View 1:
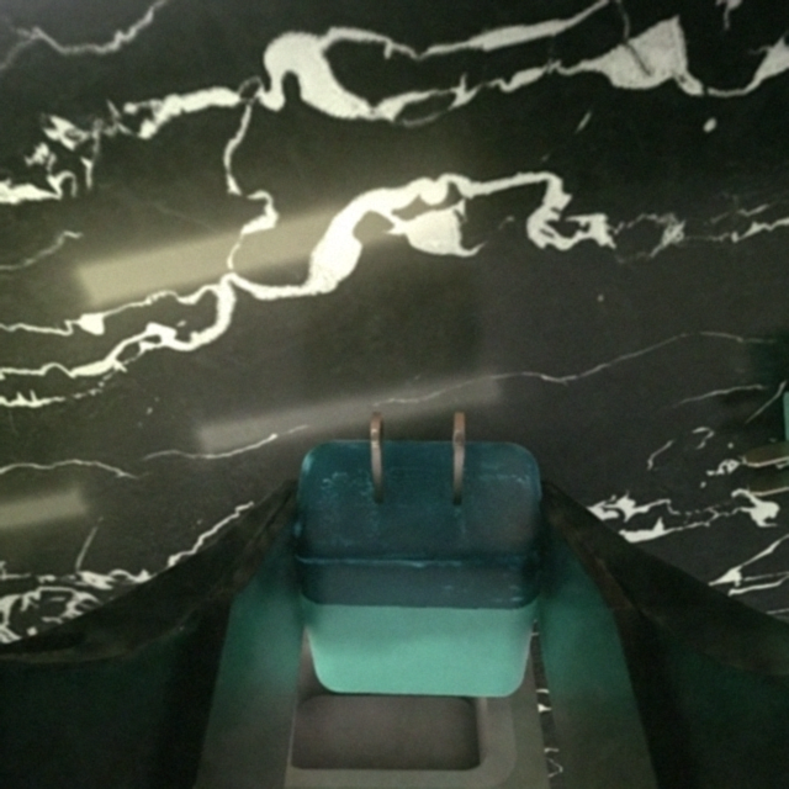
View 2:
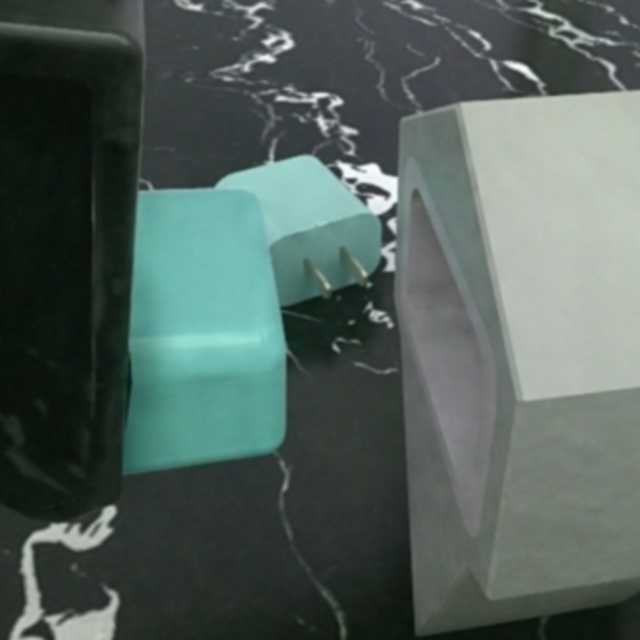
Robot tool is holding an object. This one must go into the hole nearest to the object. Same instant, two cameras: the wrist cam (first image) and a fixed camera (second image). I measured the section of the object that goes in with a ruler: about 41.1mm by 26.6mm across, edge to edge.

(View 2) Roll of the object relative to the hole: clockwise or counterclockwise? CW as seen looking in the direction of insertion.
clockwise
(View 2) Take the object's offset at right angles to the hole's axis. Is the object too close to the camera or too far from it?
Too far
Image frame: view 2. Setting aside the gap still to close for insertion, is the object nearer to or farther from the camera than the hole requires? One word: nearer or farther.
farther
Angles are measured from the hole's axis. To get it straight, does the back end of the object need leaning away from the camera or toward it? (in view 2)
Away from the camera
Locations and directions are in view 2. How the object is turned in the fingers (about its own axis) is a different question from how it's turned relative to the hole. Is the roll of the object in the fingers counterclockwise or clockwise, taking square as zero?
clockwise
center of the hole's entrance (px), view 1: [385, 701]
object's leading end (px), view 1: [420, 641]
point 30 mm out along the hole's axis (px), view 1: [384, 619]
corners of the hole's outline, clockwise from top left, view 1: [290, 641], [481, 642], [493, 770], [275, 769]
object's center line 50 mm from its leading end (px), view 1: [418, 471]
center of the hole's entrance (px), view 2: [438, 333]
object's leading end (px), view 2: [272, 312]
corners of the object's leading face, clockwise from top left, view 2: [258, 179], [288, 342], [287, 460], [261, 291]
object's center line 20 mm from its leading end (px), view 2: [141, 324]
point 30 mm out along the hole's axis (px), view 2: [244, 354]
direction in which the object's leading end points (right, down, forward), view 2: [0.97, -0.08, 0.21]
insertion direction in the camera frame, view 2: [0.98, -0.10, 0.16]
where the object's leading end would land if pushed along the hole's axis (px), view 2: [428, 296]
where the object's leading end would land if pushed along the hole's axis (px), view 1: [417, 708]
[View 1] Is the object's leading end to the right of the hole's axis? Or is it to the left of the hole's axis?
right
